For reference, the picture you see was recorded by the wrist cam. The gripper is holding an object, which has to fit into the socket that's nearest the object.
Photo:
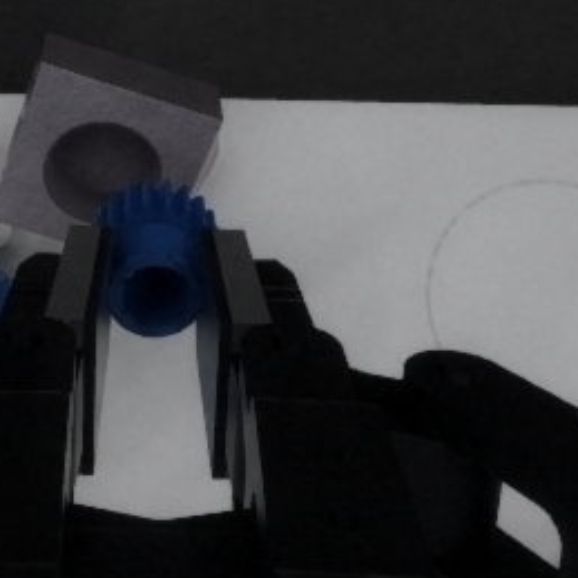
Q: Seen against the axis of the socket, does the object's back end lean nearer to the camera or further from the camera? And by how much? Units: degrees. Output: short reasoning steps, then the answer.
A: Leading end at (155, 235)
20 mm back along its center line: (155, 295)
If it were straight, that would be at (156, 306)
The difference has a component of 10.3 px nearer to the camera
At about 5.15 px/mm, that's 10.3 / 5.15 = 2.0 mm
Its back end leans asin(2.0 / 20) = 6° that way, so its leading end points further from the camera
Answer: Nearer, 6°
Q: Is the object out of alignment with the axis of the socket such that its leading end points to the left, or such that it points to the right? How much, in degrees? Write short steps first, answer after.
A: Leading end at (155, 235)
20 mm back along its center line: (155, 295)
If it were straight, that would be at (156, 306)
The difference has a component of 1.4 px to the left
At about 6.36 px/mm, that's 1.4 / 6.36 = 0.2 mm
Its back end leans asin(0.2 / 20) = 1° that way, so its leading end points to the right
Answer: Right, 1°
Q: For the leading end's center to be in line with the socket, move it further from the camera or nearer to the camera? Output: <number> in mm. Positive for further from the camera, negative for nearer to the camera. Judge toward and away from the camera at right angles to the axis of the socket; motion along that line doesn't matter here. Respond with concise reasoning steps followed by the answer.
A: Leading end at (155, 235), socket at (102, 174)
Gap along the axis ≈ 21.7 mm
Pushed straight in, it lands at (154, 173)
Its miss has a component of 2.7 px nearer to the camera
Scale that way ≈ 4.43 px/mm
Offset = 2.7 / 4.43 = 0.6 mm
Answer: +0.6
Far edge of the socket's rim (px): (101, 225)
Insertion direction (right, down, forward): [0.00, -0.44, 0.90]
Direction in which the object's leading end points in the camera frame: [0.01, -0.35, 0.94]
